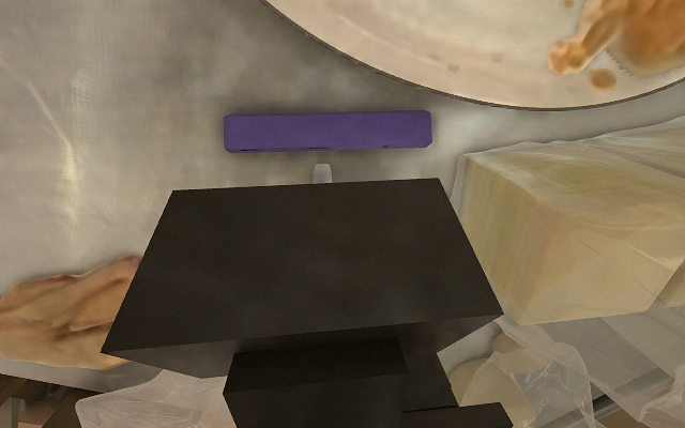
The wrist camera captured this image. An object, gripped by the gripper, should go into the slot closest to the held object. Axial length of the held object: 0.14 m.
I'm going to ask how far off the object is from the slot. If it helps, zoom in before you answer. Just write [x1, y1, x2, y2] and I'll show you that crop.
[270, 110, 380, 220]
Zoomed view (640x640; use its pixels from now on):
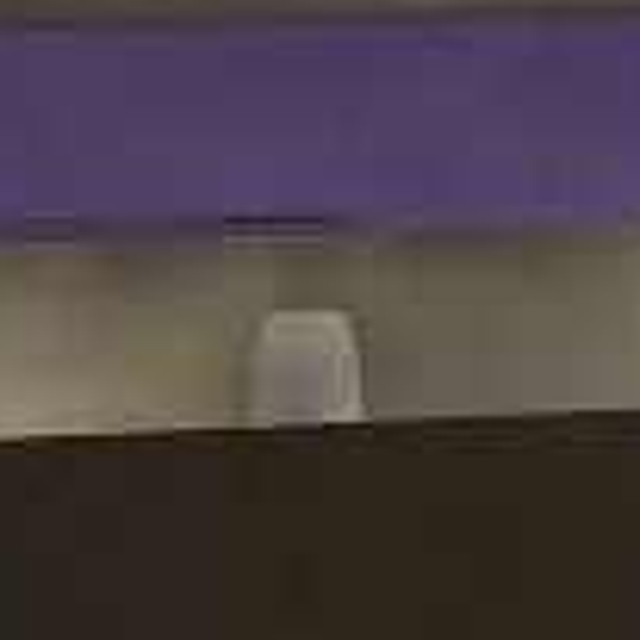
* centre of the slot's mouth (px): (282, 220)
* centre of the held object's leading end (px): (304, 311)
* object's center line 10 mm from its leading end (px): (307, 406)
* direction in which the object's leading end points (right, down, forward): [-0.01, -0.97, -0.22]
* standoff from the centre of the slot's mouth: 10.8 mm
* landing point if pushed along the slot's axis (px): (300, 210)
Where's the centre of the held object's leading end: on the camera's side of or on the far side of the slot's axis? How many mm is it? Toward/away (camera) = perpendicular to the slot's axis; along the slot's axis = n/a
Can't tell exactly from this view: somewhere between 5.0 mm to the camera's side and 5.0 mm to the far side. A closer look or another angle would help.
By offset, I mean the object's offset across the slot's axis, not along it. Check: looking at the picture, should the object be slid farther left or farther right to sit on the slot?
Farther left
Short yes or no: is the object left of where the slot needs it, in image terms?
No
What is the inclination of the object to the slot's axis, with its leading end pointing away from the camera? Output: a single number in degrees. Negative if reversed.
-15
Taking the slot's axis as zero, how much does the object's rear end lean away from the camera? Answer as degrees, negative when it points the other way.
+15
